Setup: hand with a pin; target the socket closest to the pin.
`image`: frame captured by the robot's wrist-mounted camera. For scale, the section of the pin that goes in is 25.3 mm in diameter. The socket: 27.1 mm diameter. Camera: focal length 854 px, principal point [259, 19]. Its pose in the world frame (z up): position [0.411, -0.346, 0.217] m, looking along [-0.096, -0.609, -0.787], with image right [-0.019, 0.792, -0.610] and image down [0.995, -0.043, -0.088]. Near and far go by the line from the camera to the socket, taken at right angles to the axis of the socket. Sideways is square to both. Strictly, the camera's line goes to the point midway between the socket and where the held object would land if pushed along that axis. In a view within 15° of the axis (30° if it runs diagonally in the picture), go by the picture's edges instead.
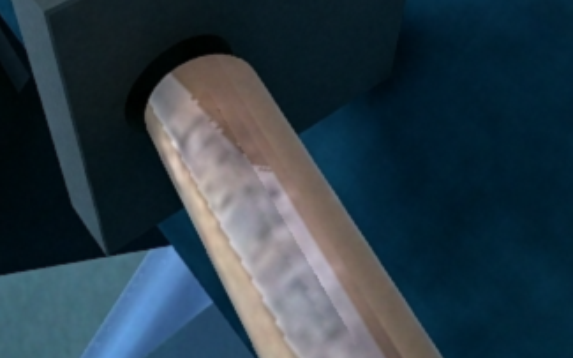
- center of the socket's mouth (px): [180, 85]
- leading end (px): [198, 94]
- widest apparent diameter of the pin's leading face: 117 px
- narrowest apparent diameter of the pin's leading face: 74 px
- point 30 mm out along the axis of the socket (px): [266, 184]
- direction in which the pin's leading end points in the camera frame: [-0.43, -0.61, 0.67]
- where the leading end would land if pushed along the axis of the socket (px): [188, 84]
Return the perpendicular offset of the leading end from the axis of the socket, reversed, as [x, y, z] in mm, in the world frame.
[0.4, -0.3, 2.3]
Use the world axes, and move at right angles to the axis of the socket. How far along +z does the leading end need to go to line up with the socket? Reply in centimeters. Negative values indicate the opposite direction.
+0.23
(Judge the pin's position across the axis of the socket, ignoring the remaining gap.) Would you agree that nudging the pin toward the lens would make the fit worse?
No
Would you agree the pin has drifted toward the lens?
No
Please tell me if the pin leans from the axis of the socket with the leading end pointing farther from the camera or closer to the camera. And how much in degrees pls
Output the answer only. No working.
farther, 9°
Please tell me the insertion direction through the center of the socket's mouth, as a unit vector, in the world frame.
[-0.63, -0.78, 0.00]
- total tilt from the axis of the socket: 13°
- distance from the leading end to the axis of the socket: 0.24 cm
